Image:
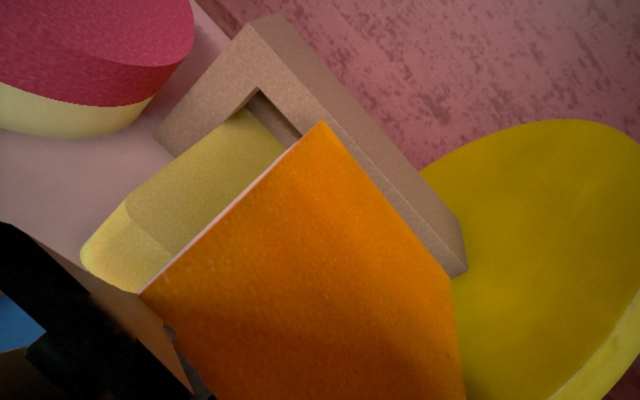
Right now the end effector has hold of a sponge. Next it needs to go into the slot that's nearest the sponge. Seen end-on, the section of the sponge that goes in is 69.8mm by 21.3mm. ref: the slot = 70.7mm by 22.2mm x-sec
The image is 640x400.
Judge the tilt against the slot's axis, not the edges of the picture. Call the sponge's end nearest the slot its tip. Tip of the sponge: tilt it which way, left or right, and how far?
3.4° to the left
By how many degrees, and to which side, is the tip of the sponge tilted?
3.4° to the right
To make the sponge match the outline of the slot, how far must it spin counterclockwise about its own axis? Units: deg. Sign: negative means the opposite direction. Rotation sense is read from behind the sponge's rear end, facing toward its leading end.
1.0
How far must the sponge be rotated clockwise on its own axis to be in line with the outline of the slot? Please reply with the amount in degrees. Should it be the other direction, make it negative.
-1.0
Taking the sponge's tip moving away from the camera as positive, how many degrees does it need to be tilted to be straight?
-5.7°
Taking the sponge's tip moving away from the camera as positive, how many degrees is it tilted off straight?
5.7°
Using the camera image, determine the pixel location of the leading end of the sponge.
(364, 217)
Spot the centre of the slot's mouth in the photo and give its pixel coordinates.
(303, 174)
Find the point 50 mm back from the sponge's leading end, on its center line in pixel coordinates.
(337, 310)
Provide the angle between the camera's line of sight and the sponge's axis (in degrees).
26.3°
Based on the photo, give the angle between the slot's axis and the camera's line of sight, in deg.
29.4°
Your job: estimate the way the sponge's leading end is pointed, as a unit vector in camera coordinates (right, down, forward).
[0.22, -0.39, 0.90]
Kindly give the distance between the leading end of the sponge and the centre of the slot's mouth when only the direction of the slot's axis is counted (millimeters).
19.6 mm
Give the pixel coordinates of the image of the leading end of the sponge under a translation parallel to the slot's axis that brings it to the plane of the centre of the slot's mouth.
(369, 191)
